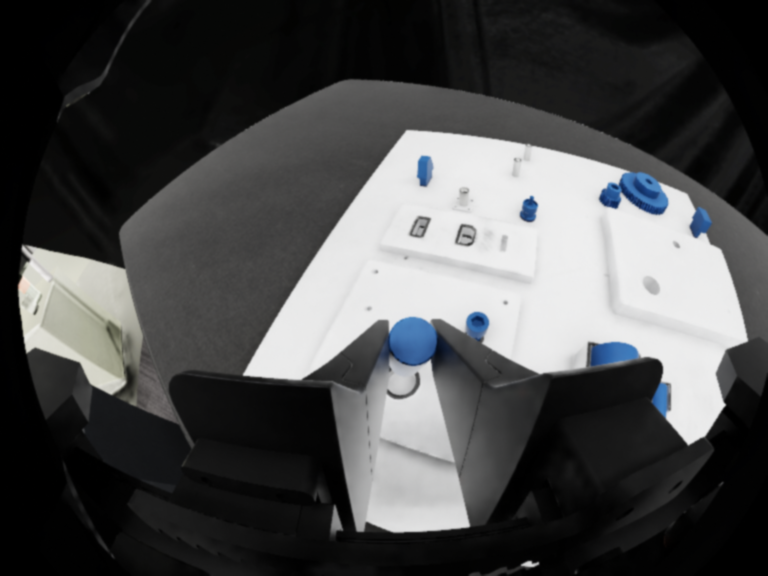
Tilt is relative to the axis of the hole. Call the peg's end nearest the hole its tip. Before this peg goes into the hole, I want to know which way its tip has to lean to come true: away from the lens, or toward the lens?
Toward the lens

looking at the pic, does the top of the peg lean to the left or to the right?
right

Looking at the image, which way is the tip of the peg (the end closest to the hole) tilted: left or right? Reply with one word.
left

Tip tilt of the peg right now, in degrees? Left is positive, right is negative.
+4°

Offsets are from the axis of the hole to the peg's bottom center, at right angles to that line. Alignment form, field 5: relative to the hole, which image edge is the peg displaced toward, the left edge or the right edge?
Right edge

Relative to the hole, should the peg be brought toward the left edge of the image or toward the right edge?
It should be brought toward the left edge.

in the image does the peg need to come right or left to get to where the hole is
left
